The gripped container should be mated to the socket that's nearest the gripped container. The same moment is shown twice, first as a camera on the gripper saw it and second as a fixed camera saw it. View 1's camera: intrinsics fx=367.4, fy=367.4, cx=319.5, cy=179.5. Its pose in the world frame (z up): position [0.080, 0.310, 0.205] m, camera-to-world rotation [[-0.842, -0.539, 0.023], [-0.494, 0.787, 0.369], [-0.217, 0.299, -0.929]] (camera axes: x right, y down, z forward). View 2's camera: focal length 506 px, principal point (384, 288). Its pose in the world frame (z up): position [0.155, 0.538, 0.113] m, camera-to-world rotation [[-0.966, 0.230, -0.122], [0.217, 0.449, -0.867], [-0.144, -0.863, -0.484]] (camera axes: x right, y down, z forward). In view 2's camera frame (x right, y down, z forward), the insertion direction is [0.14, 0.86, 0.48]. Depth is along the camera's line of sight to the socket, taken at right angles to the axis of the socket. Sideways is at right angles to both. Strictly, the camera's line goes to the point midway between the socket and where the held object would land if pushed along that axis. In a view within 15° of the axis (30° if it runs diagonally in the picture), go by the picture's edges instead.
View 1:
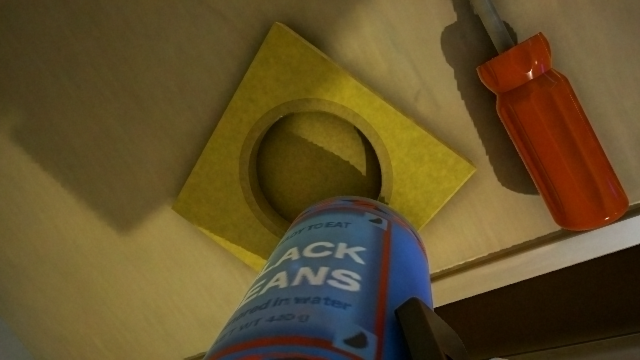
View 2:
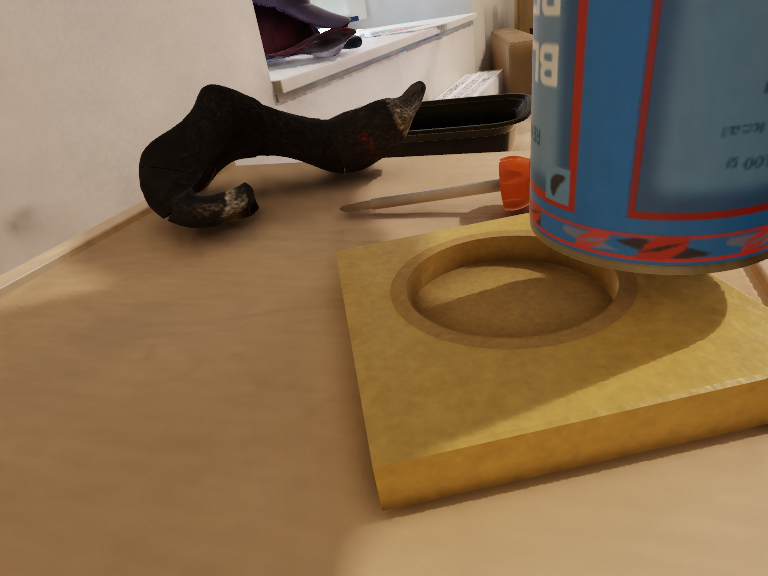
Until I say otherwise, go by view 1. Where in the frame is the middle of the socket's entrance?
(312, 178)
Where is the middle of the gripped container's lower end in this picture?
(352, 262)
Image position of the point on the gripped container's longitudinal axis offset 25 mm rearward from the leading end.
(345, 292)
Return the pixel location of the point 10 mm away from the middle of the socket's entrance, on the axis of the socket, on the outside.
(308, 184)
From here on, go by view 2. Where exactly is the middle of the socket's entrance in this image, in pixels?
(506, 278)
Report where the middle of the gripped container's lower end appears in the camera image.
(647, 220)
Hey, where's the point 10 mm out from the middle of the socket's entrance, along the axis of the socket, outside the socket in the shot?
(506, 253)
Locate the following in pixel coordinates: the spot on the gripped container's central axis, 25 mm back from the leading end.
(658, 143)
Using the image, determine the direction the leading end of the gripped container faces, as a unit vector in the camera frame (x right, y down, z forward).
[0.13, 0.86, 0.50]
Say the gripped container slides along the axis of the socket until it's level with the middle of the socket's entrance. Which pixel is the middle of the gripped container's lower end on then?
(641, 274)
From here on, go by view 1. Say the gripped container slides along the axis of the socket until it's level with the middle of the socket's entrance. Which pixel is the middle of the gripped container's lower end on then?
(357, 244)
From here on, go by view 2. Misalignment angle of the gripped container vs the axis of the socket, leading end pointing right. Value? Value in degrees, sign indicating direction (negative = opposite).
-1
